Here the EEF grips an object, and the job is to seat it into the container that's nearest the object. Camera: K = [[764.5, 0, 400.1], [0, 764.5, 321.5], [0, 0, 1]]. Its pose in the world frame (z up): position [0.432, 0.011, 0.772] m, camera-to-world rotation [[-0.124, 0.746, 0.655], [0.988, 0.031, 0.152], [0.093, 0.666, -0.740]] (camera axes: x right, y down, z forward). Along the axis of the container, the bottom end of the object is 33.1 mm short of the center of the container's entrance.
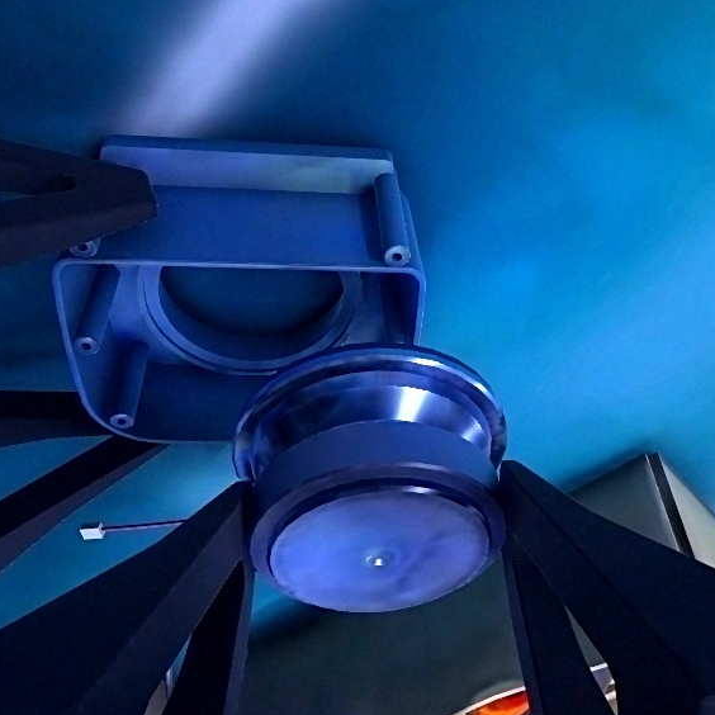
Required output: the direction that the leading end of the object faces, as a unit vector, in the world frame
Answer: [0.01, 0.00, -1.00]
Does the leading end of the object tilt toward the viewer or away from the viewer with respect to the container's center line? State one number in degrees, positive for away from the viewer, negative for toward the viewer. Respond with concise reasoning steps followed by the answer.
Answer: If it were straight, the object would be seen about 51° from end-on
It's seen about 50° from end-on
Its tail end leans 51 - 50 = 1° toward the viewer, so its leading end points away from the viewer
So: +1
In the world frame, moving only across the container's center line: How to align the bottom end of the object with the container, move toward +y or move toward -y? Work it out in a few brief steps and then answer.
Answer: Move to the right ≈ -26.1 mm, along [-0.04, 1.00, 0.00]
Move away from the viewer ≈ 11.8 mm, along [1.00, 0.04, 0.00]
y: -26.1 × 1.0 + 11.8 × 0.04 = -25.6 mm
So: -y
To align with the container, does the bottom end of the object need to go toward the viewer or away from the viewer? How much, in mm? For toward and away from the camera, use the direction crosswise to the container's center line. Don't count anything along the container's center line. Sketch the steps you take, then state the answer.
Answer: Leading end at x=370, y=439, container at x=247, y=363
Gap along the axis ≈ 33.1 mm
Pushed straight in, it lands at x=361, y=326
Its miss has a component of 37.0 px toward the viewer
Scale that way ≈ 3.14 px/mm
Offset = 37.0 / 3.14 = 11.8 mm
So: Away, 11.8 mm
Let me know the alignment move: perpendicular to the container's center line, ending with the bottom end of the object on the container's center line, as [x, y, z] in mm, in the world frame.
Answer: [12.8, -25.6, 0.0]
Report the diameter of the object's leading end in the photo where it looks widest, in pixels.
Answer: 267 px
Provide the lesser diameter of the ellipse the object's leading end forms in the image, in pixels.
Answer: 173 px
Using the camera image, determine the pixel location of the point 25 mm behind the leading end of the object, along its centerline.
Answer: x=380, y=552
